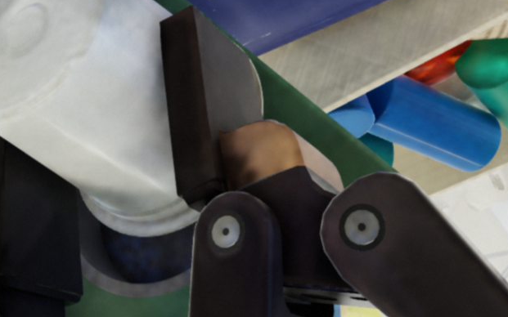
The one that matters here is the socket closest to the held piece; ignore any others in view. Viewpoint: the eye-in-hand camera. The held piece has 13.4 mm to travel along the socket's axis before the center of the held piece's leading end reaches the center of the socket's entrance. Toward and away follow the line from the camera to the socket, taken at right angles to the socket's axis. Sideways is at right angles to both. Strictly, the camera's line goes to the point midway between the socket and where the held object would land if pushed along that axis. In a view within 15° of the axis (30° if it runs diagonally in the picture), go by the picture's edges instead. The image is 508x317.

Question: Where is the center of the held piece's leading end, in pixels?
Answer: (162, 127)
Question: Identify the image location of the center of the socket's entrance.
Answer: (151, 176)
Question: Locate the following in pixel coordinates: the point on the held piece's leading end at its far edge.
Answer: (102, 85)
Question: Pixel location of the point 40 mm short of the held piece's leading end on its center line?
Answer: (43, 41)
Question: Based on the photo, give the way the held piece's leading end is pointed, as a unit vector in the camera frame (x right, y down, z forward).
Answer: [0.56, 0.45, 0.70]
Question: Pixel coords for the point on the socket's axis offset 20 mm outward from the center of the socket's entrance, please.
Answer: (106, 146)
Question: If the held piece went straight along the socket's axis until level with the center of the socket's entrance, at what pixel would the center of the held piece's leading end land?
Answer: (189, 149)
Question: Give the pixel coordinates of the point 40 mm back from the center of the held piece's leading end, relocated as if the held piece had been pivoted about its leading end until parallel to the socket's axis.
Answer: (55, 40)
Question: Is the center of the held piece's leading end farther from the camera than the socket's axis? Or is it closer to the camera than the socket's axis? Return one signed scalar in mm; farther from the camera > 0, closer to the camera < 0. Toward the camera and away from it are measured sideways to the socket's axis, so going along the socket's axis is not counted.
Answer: -4.5
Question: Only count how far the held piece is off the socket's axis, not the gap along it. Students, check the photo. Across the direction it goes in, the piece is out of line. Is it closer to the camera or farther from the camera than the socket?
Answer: Closer
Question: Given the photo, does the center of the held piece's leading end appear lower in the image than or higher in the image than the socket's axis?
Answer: Higher
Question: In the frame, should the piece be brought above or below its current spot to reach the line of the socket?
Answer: Below
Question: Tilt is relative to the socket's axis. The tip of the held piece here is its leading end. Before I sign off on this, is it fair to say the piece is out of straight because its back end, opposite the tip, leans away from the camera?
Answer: Yes
